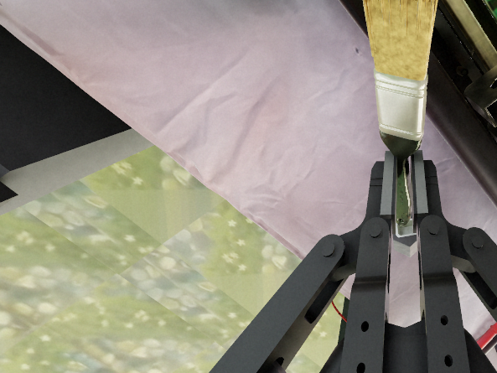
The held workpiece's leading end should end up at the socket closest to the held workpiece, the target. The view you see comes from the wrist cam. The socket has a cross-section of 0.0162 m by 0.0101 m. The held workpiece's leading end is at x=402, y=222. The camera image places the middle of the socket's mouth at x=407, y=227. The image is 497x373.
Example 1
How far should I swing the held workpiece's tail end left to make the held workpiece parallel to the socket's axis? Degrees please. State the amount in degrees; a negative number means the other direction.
1

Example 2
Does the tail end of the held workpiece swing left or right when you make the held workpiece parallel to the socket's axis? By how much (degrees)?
1° left

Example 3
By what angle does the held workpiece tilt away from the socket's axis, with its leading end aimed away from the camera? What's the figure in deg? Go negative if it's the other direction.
-1

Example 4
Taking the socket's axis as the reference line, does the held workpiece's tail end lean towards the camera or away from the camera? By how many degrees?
1° away

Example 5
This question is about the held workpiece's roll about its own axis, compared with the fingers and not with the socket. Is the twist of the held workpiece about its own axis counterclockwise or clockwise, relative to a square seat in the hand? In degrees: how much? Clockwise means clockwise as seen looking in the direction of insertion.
20° clockwise

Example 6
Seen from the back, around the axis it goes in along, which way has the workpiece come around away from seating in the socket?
Clockwise

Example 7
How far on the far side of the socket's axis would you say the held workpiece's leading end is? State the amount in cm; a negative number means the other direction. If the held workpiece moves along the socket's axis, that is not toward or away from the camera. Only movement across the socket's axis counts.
0.11

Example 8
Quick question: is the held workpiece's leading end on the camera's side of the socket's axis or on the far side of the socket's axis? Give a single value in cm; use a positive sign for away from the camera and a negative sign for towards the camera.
0.11
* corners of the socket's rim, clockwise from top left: x=397, y=222, x=416, y=219, x=418, y=232, x=398, y=236
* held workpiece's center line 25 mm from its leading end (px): x=402, y=207
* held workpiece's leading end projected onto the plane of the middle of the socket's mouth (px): x=402, y=226
